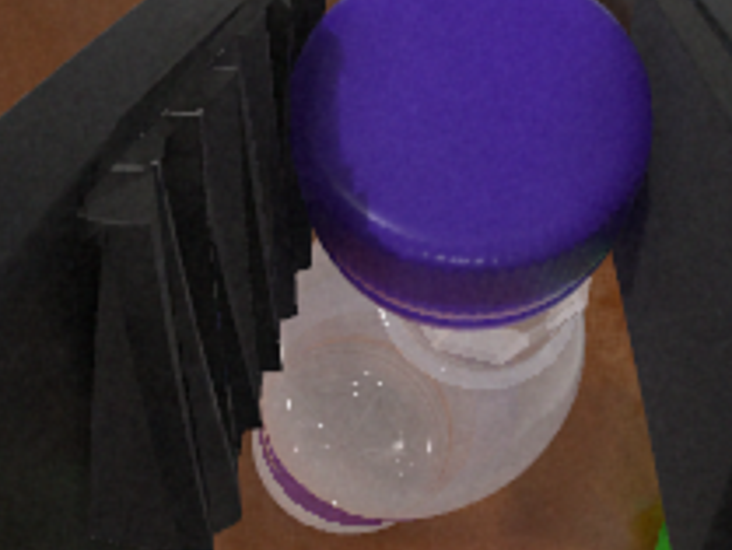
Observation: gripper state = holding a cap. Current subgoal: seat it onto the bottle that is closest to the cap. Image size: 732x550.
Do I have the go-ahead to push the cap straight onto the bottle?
Not yet. Swing the cap's top 11.4 degrees right and 2.0 degrees down in the image, pivoting on its leading end. Move the cap 12.0 mm right and 3.9 mm up in the image. Then slide it straight on.
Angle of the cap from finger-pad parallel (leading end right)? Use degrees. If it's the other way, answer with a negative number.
-0.4
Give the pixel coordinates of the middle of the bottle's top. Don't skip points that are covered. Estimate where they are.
(507, 250)
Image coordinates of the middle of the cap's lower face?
(465, 182)
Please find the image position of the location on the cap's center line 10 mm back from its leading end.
(469, 129)
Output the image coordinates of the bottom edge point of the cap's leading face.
(466, 333)
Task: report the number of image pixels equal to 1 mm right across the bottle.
7.5
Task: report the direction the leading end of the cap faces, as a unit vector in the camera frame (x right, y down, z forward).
[-0.03, 0.54, 0.84]
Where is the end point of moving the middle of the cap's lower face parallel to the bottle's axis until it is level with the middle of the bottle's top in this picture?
(414, 272)
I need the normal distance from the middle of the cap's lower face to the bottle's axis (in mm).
12.6
